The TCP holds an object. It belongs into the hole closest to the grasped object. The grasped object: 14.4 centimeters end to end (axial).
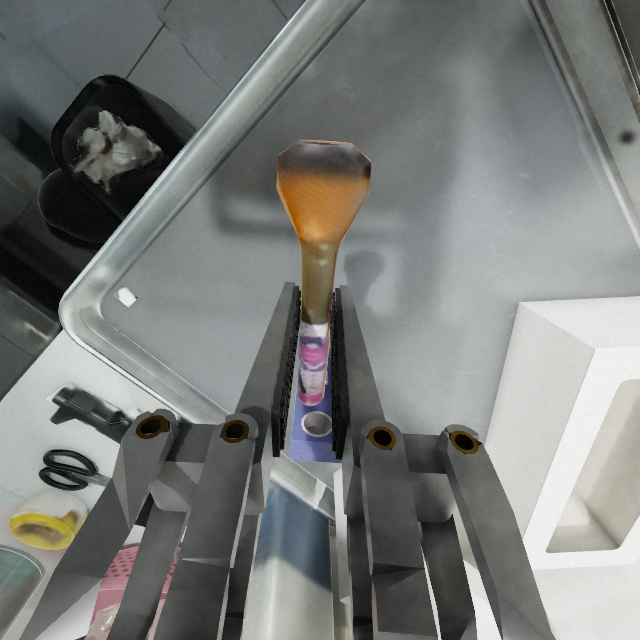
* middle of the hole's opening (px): [317, 423]
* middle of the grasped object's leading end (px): [310, 398]
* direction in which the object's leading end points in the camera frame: [-0.06, 0.73, 0.68]
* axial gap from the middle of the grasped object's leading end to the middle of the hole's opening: 26 mm
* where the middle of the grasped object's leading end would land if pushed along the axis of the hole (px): [307, 419]

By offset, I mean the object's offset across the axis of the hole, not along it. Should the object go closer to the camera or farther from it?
Closer

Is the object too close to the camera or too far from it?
Too far

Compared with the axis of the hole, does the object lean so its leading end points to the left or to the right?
right

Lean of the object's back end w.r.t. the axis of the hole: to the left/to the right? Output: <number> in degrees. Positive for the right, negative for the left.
-3

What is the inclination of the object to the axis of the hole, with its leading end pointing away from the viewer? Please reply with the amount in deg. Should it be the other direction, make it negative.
1
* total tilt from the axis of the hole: 3°
